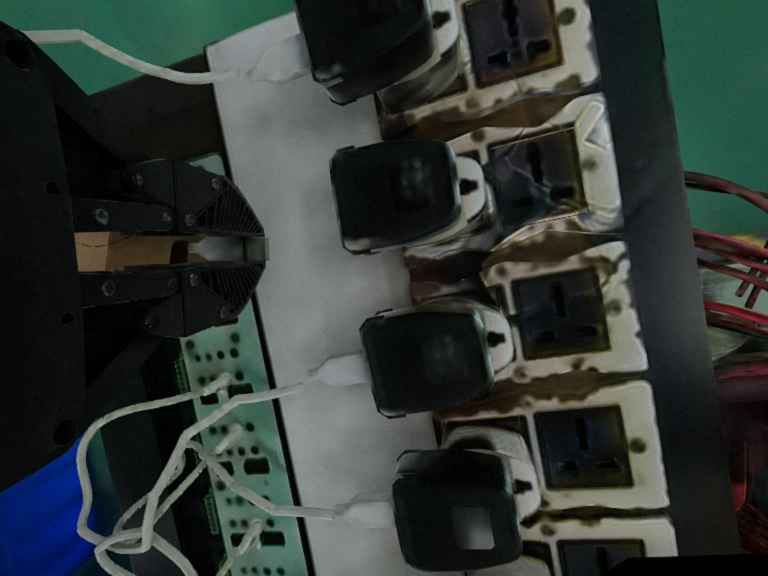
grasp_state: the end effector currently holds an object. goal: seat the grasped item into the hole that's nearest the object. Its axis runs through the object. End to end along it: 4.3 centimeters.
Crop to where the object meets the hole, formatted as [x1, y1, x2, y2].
[160, 190, 300, 330]
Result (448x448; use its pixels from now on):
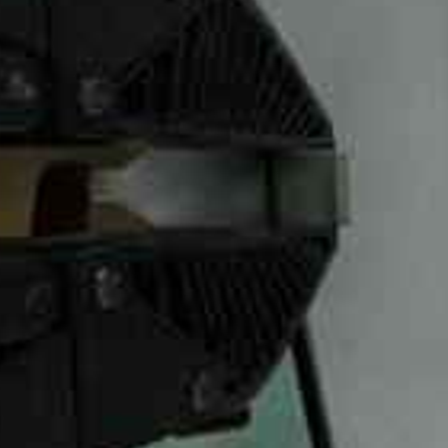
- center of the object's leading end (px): (97, 186)
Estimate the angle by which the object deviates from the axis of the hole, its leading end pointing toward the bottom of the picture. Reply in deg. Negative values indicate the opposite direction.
13
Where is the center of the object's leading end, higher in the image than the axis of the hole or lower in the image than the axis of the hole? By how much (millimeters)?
7 mm higher
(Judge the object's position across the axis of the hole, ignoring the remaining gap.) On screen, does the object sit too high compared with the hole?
Yes
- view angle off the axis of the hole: 52 deg
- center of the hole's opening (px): (59, 222)
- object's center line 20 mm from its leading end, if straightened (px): (204, 215)
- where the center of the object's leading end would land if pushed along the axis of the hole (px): (84, 182)
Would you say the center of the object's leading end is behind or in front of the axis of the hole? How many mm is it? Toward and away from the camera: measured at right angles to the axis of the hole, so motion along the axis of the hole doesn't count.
3 mm behind
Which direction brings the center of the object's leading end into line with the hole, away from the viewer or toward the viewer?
toward
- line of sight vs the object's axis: 54 deg
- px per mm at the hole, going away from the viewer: 4.4
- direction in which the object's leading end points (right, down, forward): [-0.99, -0.03, 0.12]
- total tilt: 13 deg
